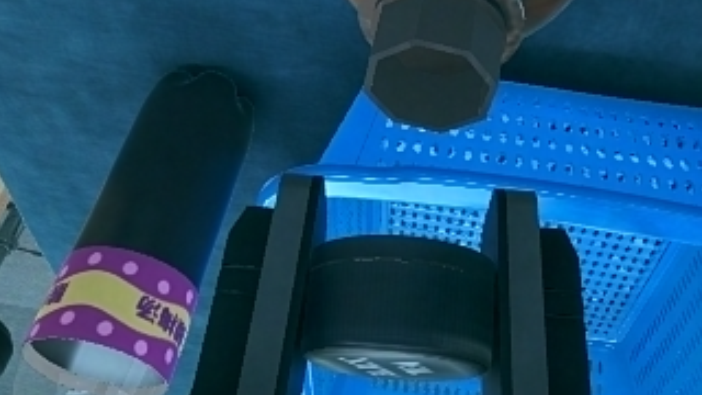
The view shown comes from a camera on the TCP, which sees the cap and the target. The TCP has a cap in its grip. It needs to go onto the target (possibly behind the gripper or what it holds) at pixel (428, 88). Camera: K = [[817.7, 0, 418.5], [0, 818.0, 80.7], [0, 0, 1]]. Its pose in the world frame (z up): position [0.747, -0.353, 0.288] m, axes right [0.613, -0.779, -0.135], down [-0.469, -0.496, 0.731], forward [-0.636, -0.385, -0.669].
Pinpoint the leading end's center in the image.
[403, 262]

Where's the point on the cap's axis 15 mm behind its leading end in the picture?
[395, 358]

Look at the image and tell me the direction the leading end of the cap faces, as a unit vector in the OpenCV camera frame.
[0.07, -0.88, 0.47]

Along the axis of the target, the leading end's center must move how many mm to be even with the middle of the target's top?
30 mm

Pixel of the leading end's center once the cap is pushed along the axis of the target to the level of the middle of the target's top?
[426, 122]

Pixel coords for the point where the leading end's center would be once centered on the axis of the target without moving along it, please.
[404, 231]

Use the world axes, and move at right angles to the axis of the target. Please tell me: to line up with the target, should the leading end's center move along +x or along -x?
+x

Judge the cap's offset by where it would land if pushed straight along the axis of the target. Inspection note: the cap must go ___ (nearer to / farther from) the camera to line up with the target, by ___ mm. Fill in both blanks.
Nearer to, 9 mm

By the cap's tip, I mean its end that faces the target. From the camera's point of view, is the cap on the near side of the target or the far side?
The far side.

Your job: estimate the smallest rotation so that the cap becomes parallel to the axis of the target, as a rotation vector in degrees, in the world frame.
[-12, 9, 0]

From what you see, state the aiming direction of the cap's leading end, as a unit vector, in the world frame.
[0.15, 0.20, -0.97]

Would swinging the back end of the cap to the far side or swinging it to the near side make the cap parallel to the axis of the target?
near side

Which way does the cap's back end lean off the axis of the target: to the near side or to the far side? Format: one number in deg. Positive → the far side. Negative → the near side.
+14

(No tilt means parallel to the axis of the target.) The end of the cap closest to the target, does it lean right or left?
It leans left.
